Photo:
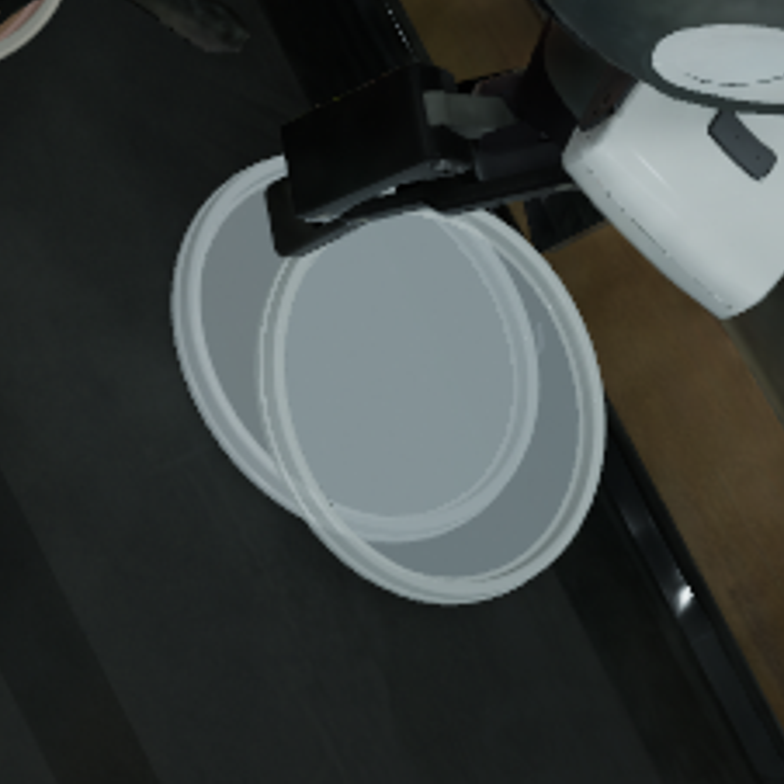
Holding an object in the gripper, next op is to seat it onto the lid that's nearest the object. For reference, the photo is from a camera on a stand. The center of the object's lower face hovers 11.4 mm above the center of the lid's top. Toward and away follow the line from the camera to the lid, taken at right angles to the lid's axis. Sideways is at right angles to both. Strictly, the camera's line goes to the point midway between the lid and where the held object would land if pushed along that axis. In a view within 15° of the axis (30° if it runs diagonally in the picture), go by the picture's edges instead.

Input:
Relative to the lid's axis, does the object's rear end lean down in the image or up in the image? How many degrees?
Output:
Down, 9 degrees

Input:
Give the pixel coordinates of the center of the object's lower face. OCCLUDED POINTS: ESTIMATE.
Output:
(426, 397)

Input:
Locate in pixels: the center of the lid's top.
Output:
(367, 336)

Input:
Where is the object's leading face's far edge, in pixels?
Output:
(558, 303)

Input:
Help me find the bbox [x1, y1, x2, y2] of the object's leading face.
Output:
[254, 193, 592, 603]

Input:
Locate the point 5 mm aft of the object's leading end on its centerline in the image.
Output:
(437, 393)

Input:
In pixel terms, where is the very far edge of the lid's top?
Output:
(495, 247)

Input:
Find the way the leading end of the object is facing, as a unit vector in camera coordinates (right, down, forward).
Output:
[-0.59, 0.24, 0.77]

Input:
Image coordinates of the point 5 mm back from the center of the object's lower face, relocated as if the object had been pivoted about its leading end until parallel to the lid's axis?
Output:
(435, 391)
